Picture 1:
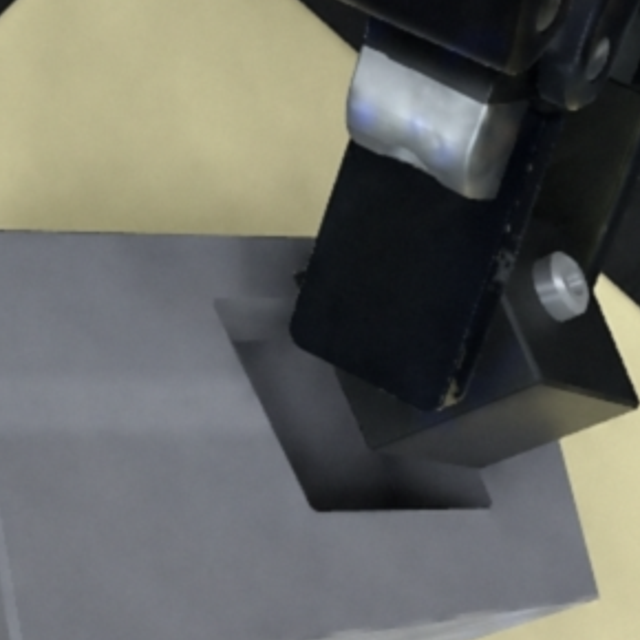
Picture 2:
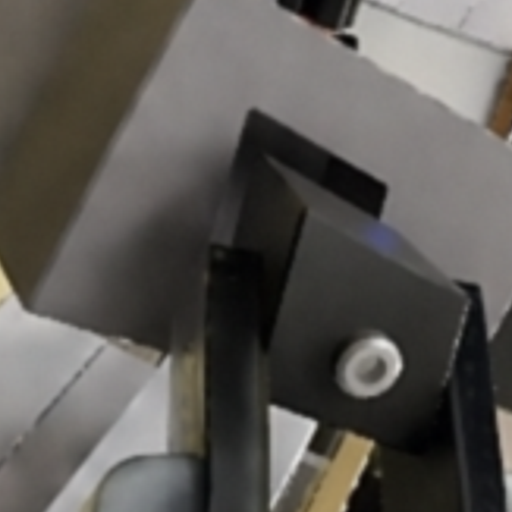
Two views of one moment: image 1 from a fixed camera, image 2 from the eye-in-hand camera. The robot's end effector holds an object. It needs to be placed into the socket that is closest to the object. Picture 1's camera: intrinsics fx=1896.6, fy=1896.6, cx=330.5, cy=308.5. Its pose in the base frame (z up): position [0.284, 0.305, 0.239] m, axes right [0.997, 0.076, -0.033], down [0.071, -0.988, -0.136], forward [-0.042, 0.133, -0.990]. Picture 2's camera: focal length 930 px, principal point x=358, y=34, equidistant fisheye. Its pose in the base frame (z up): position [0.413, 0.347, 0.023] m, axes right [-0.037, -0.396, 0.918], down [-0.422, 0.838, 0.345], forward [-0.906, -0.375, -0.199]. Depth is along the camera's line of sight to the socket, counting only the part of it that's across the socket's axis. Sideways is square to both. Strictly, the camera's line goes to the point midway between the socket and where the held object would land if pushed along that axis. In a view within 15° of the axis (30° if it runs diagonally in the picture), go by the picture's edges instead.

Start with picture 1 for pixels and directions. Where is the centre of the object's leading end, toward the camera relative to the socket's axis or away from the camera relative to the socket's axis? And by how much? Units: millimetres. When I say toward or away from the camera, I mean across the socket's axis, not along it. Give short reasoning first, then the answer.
Picture 1: leading end at x=387, y=375, socket at x=357, y=406
Picture 2: leading end at x=313, y=269, socket at x=299, y=239
Let g be the gap along the axis, d the offset away from picture 1's camera, and s the offset downward in picture 1
s ≈ -1.8 mm
In picture 1 it looks 5.1 mm out along the axis: 0.67 g + 0.74 d = 5.1
In picture 2 it looks 4.1 mm out along the axis: 0.66 g - 0.64 d - 0.4 s = 4.1
Solving: g = 6.3 mm, d = 1.2 mm
Answer: 1.2 mm away
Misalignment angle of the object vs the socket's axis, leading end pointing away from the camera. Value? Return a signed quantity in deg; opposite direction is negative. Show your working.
If it were straight, the object would be seen about 43° from end-on
It's seen about 60° from end-on
Its back end leans 60 - 43 = 17° away from the camera, so its leading end points toward the camera
Answer: -17
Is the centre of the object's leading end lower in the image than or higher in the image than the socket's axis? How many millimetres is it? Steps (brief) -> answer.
Leading end at x=387, y=375, socket at x=357, y=406
Gap along the axis ≈ 6.4 mm
Pushed straight in, it lands at x=357, y=391
Its miss has a component of 14.0 px up in the image
Scale that way ≈ 7.85 px/mm
Offset = 14.0 / 7.85 = 1.8 mm
Answer: 1.8 mm higher
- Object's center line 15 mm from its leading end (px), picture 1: x=486, y=333
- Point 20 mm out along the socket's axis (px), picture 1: x=457, y=356
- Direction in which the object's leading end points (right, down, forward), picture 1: [-0.79, 0.36, 0.51]
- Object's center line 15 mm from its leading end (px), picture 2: x=344, y=312
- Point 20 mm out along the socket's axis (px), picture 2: x=377, y=301
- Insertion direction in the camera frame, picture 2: [-0.56, -0.25, 0.79]
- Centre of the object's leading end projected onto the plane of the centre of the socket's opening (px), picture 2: x=290, y=250
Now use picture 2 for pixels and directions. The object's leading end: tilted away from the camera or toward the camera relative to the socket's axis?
Away
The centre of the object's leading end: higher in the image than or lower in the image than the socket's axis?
Lower
